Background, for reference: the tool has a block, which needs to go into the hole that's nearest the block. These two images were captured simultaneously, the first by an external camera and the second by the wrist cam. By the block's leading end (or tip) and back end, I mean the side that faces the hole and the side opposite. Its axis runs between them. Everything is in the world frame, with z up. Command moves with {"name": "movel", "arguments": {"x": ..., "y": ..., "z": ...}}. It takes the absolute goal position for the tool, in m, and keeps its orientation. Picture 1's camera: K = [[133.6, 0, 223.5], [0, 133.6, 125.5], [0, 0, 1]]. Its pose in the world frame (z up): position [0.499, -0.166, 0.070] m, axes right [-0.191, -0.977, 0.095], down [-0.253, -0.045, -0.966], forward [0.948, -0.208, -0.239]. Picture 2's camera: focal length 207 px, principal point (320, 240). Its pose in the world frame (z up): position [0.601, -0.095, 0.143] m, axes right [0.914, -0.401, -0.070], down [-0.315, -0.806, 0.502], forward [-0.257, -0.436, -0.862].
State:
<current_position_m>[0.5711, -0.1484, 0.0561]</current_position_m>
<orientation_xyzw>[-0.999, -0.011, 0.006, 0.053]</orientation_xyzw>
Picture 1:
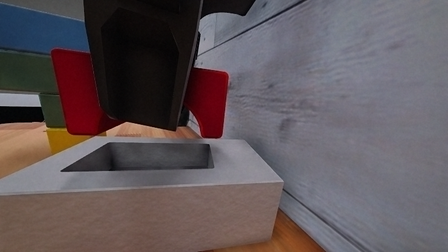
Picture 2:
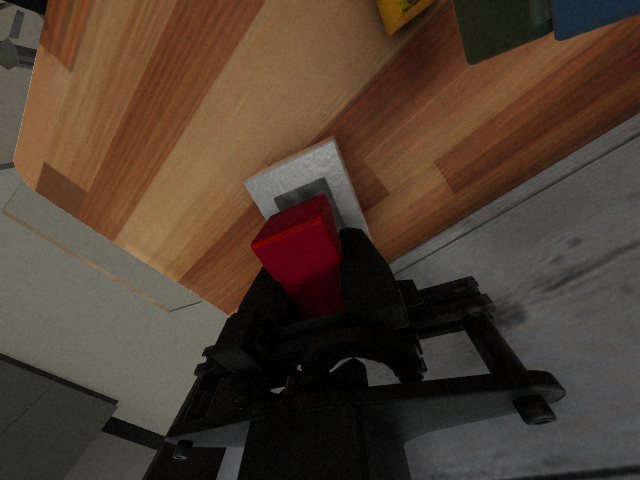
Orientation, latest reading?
[-0.999, -0.011, 0.006, 0.053]
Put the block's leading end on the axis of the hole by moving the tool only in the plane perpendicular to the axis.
{"name": "movel", "arguments": {"x": 0.5705, "y": -0.1452, "z": 0.0561}}
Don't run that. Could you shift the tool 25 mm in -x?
{"name": "movel", "arguments": {"x": 0.5461, "y": -0.1484, "z": 0.0561}}
